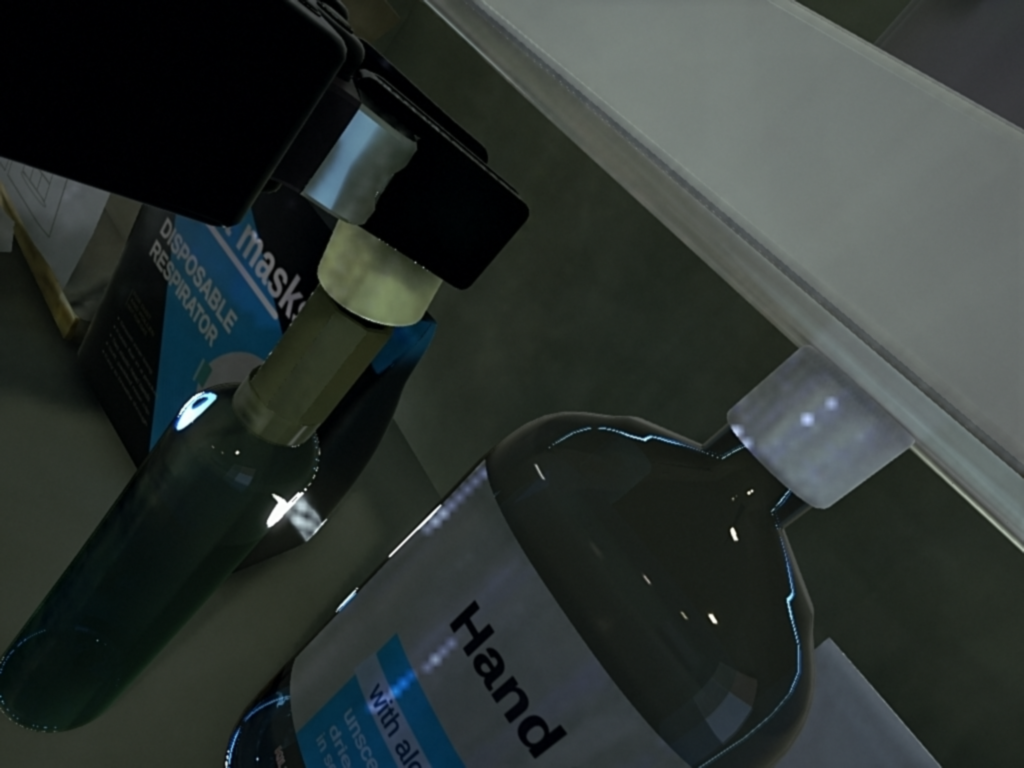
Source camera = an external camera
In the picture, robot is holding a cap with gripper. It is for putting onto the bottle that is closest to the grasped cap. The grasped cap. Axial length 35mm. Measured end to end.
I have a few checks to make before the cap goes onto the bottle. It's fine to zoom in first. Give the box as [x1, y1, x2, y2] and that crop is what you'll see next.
[280, 230, 440, 390]
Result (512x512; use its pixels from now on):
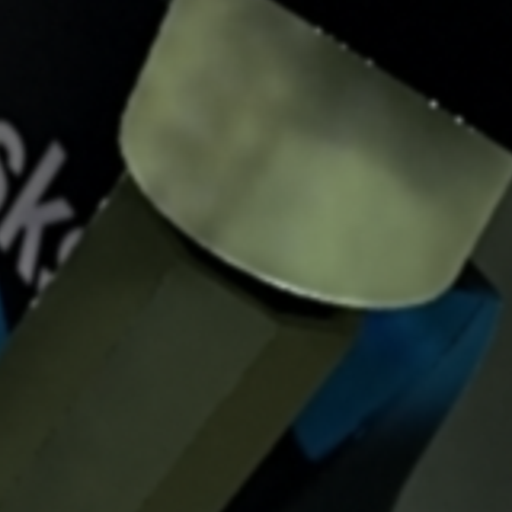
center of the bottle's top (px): (252, 237)
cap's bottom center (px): (288, 208)
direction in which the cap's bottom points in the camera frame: [-0.49, 0.75, 0.45]
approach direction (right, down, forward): [-0.64, 0.69, 0.34]
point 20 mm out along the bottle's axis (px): (410, 23)
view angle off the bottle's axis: 66 degrees
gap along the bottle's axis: 4.1 mm
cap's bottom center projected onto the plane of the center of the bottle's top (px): (256, 251)

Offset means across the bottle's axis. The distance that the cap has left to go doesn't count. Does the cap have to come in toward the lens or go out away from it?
out

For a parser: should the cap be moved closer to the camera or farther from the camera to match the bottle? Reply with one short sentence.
It should be moved farther from the camera.

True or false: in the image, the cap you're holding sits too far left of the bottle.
False

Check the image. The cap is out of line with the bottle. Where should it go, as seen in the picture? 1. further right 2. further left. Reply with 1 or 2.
2

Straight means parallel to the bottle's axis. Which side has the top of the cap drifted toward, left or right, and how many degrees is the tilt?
Left, 10°

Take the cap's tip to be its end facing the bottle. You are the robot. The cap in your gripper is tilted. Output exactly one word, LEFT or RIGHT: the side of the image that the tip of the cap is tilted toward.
RIGHT

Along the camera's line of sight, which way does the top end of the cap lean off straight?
Toward the camera

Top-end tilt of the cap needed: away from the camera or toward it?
The top end needs tilting 4° away from the camera.
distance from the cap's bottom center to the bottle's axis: 1.7 mm
